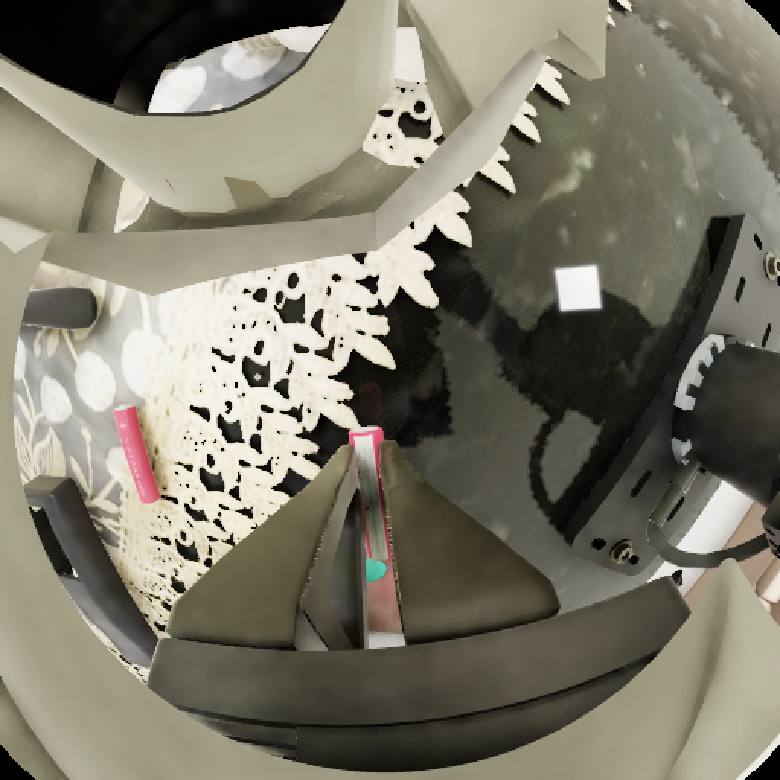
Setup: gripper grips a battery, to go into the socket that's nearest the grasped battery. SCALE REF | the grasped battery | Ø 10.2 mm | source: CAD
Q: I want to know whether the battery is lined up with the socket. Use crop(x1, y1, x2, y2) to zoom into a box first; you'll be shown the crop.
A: crop(300, 450, 470, 620)
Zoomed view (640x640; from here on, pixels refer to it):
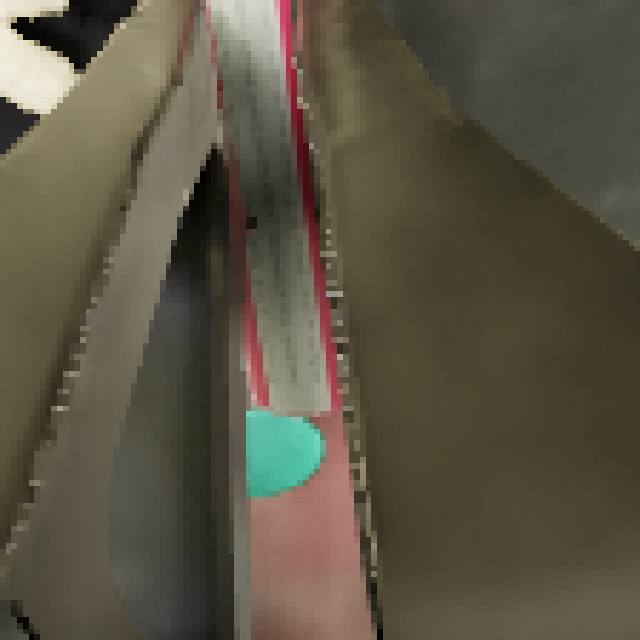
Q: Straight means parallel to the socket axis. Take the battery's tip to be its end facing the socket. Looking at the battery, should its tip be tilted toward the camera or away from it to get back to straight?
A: away
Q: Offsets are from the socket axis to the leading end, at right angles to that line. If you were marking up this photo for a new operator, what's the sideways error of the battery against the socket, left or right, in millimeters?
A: Right, 5.2 mm
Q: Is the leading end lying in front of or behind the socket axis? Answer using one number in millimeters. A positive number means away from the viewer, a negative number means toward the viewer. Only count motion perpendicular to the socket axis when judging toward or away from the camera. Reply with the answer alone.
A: 3.8
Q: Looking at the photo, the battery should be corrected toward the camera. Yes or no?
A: Yes
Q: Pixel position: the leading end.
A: [311, 401]
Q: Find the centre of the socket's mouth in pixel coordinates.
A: [259, 452]
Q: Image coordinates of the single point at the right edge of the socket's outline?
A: [321, 443]
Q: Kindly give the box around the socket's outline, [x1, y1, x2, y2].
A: [197, 412, 321, 495]
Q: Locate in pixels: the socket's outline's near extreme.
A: [265, 494]
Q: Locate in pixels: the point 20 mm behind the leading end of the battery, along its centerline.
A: [281, 202]
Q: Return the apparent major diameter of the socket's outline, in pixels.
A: 125
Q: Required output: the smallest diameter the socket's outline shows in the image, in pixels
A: 81
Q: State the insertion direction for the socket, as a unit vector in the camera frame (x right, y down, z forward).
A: [0.10, 0.96, 0.26]
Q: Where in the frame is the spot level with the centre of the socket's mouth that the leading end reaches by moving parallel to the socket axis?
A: [313, 416]
